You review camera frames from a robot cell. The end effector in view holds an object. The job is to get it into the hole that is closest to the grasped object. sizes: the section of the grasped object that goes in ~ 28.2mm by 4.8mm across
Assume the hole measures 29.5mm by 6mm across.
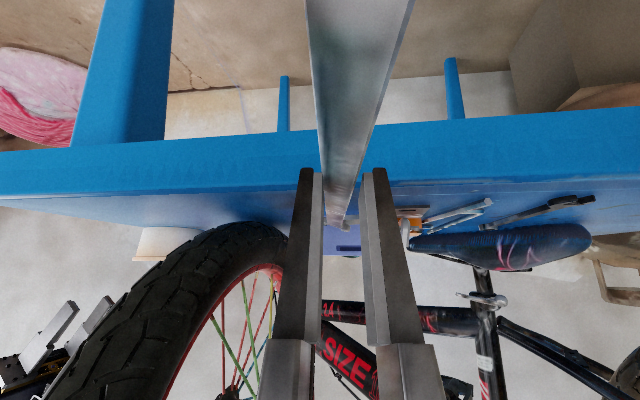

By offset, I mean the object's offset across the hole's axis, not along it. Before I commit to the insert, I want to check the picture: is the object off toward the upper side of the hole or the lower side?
It's off toward the upper side in the picture.

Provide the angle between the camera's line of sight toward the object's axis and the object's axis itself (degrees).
7°

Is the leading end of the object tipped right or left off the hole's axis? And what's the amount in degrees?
Left, 8°

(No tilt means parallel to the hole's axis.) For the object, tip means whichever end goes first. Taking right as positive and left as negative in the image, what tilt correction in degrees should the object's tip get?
8°

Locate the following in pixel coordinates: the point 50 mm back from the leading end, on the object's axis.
[335, 218]

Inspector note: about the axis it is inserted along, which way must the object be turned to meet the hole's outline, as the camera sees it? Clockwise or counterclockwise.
counterclockwise

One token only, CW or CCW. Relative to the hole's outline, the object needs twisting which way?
CCW

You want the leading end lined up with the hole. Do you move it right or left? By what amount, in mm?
Right, 11.4 mm

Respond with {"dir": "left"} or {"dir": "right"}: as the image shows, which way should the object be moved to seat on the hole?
{"dir": "right"}

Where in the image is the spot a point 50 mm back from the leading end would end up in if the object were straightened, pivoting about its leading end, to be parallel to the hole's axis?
[326, 216]

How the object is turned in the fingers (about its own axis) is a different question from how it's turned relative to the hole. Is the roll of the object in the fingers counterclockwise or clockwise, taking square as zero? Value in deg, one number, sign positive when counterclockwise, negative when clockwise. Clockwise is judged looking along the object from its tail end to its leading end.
-17

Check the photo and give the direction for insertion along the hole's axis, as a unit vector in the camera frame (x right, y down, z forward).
[0.17, 0.23, 0.96]

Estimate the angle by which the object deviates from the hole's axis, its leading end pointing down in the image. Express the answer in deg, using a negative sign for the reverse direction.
-1

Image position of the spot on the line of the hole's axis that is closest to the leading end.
[347, 246]

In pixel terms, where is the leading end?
[334, 226]

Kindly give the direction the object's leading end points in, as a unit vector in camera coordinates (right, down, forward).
[0.04, 0.22, 0.98]

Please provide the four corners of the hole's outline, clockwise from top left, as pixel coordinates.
[336, 245], [363, 245], [364, 251], [336, 251]

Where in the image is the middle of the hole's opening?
[350, 248]

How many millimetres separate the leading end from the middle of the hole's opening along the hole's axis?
Can't tell exactly from nearly end-on: about 28 to 56 mm. A side view would help.

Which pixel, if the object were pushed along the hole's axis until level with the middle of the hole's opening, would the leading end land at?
[339, 231]
